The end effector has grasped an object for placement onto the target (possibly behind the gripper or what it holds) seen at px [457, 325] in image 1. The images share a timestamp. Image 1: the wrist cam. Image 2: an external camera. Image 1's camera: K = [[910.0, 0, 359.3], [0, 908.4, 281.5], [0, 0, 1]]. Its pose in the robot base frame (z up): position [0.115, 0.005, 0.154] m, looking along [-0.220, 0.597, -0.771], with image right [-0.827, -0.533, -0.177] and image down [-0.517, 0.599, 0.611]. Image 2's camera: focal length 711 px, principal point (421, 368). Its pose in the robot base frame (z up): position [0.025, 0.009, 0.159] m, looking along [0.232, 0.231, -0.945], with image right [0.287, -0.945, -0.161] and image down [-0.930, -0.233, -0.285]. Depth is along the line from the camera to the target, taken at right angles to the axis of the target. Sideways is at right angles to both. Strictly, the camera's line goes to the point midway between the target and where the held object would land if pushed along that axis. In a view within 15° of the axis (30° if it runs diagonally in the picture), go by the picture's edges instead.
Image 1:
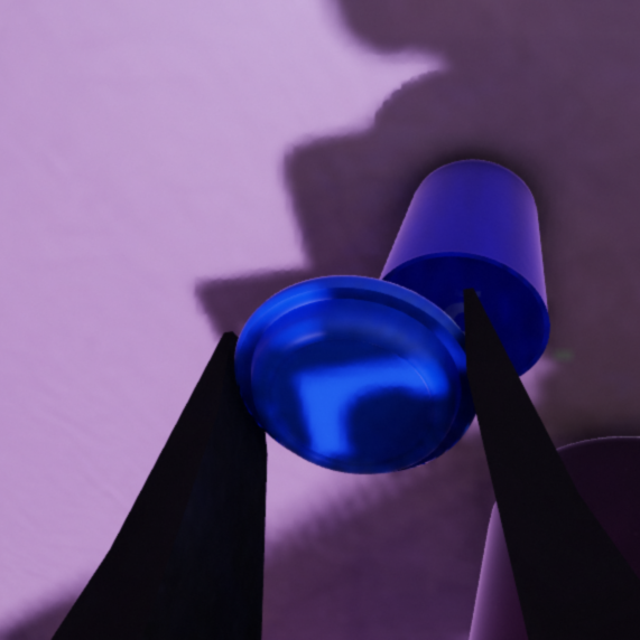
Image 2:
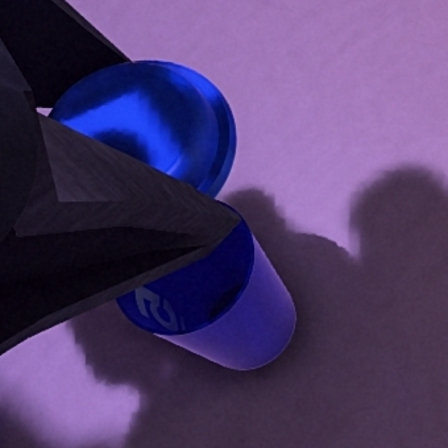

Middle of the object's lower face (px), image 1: (357, 374)
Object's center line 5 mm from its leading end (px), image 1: (352, 395)
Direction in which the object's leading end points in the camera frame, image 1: [0.15, -0.55, 0.82]
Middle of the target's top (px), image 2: (182, 263)
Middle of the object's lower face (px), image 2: (138, 154)
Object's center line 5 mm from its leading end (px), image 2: (125, 138)
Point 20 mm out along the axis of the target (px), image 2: (127, 215)
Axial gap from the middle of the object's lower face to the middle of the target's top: 17.5 mm
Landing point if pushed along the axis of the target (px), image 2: (183, 202)
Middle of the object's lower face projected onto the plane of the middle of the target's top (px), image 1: (375, 303)
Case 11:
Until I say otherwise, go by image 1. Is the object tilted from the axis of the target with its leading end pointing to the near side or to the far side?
Far side
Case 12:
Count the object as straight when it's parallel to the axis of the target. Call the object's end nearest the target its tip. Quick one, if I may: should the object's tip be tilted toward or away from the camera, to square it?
Toward
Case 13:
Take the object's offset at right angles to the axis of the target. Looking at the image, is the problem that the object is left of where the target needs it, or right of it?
It's left of it.
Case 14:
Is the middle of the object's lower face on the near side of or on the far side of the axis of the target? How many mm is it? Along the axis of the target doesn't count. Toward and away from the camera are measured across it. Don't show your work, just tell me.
Near side, 1.1 mm
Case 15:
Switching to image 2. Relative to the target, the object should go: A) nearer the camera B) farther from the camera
A
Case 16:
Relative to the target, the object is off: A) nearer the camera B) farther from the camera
B
